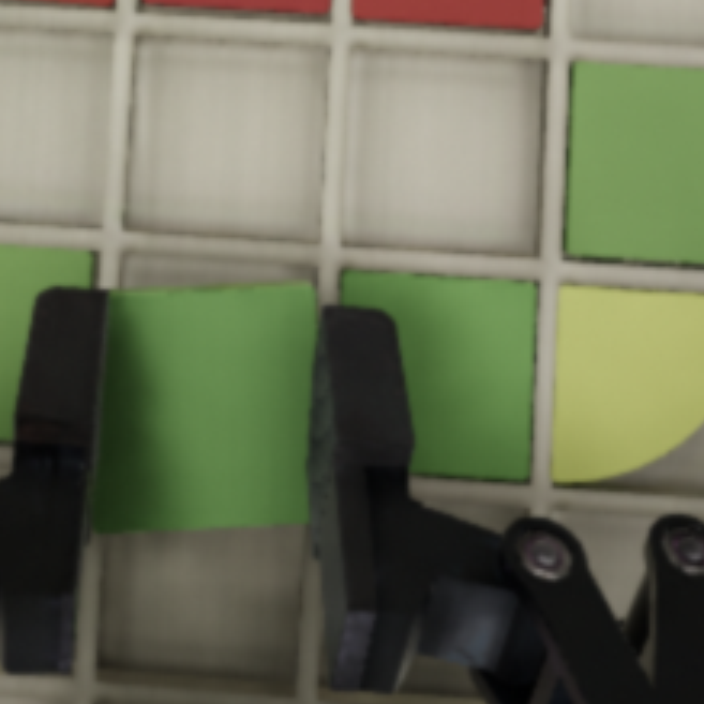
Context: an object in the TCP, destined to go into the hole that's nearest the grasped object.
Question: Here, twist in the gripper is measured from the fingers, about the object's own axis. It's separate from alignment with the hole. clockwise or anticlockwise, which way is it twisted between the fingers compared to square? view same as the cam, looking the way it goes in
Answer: anticlockwise
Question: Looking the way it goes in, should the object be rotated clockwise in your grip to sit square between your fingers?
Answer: Yes
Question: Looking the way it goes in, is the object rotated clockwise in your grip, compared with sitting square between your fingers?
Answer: No
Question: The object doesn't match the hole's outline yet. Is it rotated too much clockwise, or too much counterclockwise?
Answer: It's rotated too much counterclockwise.
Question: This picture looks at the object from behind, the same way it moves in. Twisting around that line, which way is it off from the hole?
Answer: Counterclockwise.
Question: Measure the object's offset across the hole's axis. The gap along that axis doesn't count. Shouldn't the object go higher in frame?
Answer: No
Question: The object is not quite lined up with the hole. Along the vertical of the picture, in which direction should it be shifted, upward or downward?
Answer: Downward
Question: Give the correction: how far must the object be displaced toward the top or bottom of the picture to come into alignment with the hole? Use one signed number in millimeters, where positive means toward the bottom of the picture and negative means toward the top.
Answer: +2 mm
